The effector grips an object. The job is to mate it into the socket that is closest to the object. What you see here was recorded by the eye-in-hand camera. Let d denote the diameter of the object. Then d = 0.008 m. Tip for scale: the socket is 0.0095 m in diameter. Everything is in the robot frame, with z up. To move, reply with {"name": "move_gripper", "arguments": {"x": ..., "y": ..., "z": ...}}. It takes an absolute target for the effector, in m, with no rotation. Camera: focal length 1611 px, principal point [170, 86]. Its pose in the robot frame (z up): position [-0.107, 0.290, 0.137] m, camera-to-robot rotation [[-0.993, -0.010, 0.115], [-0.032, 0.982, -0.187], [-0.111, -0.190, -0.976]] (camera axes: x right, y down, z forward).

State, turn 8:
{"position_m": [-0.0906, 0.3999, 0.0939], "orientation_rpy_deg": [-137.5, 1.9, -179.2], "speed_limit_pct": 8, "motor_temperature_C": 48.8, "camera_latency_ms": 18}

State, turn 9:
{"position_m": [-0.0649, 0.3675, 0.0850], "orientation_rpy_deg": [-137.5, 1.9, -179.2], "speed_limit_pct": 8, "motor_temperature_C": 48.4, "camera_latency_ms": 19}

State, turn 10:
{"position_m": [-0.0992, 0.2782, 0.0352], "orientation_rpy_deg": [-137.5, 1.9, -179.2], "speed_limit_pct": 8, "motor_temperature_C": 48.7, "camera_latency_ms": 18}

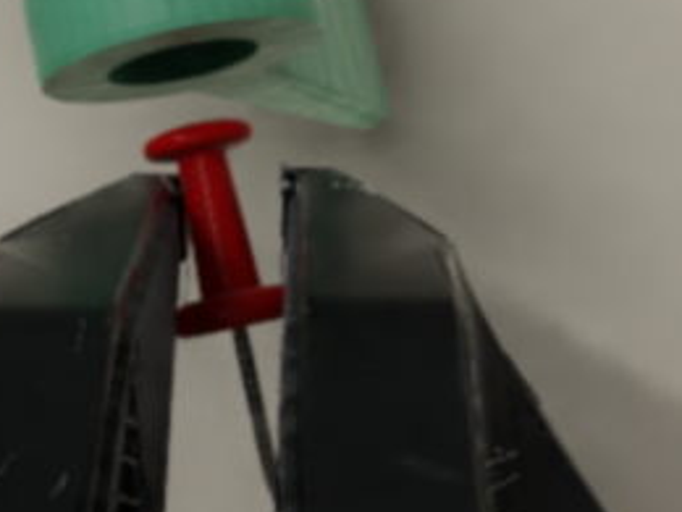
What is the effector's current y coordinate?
0.2782 m
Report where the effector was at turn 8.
[-0.0906, 0.3999, 0.0939]
